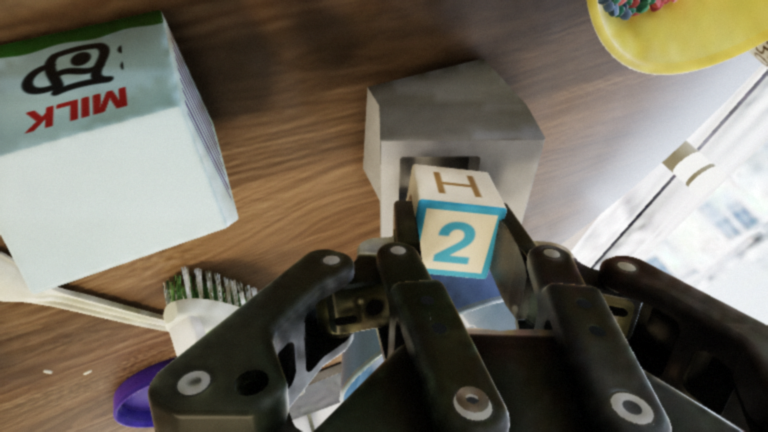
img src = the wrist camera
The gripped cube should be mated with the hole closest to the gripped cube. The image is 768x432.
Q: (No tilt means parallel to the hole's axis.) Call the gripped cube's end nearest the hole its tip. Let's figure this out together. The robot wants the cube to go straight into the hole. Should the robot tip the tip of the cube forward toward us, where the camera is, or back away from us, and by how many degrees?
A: Forward toward us, 11 degrees.
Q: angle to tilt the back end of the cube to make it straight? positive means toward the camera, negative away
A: -11°
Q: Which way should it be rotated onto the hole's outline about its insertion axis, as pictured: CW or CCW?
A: CCW
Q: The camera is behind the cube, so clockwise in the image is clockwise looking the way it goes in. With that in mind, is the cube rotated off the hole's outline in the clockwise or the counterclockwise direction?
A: It's rotated off in the clockwise direction.
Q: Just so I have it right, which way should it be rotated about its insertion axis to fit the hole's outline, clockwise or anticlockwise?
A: Anticlockwise
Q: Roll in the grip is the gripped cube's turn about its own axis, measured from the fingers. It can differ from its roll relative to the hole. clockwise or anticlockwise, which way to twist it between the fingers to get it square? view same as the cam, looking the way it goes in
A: anticlockwise
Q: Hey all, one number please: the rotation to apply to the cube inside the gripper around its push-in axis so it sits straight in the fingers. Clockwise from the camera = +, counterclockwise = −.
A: -5°
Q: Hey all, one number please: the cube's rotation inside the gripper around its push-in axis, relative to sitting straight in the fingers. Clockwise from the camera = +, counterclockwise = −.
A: 5°
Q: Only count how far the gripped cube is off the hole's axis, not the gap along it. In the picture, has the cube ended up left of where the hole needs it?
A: No
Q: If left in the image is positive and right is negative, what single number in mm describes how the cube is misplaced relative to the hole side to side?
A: -2 mm
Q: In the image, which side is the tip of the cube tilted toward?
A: Left
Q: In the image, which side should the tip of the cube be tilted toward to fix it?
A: Right
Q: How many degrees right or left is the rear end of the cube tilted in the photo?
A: 2° right.
